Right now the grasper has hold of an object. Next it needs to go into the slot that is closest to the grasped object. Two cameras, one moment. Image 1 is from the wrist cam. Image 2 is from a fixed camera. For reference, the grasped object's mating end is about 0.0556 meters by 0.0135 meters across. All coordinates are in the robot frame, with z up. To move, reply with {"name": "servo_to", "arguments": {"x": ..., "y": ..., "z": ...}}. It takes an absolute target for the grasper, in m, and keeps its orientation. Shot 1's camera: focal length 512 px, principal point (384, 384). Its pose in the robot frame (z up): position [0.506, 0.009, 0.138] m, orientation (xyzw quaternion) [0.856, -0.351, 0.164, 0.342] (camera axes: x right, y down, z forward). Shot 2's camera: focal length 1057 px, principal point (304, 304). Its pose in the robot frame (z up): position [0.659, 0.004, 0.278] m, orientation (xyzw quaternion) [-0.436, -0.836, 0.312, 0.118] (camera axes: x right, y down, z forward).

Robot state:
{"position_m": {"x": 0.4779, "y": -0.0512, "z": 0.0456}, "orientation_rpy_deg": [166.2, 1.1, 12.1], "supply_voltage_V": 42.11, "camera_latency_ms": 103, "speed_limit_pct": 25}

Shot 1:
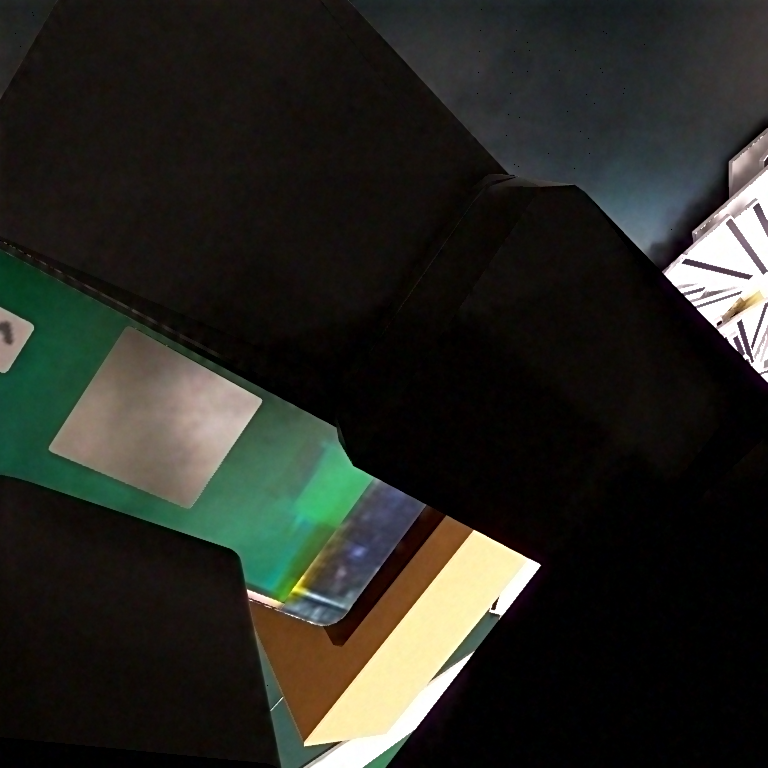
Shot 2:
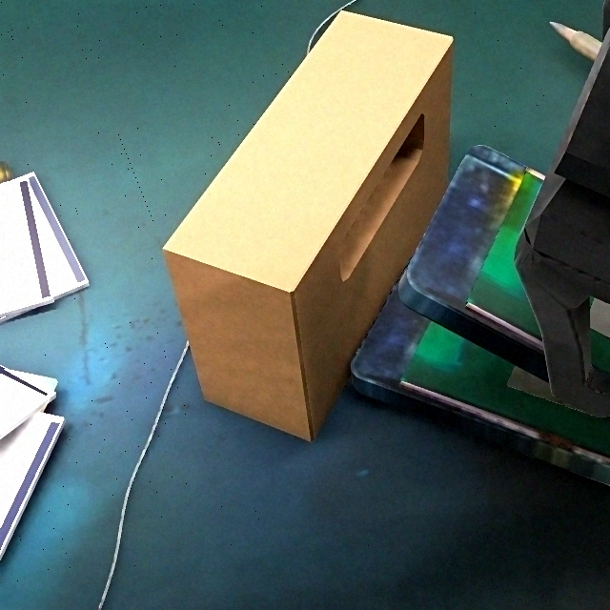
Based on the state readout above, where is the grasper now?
{"x": 0.4779, "y": -0.0512, "z": 0.0456}

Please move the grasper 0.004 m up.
{"name": "servo_to", "arguments": {"x": 0.4779, "y": -0.0512, "z": 0.0496}}
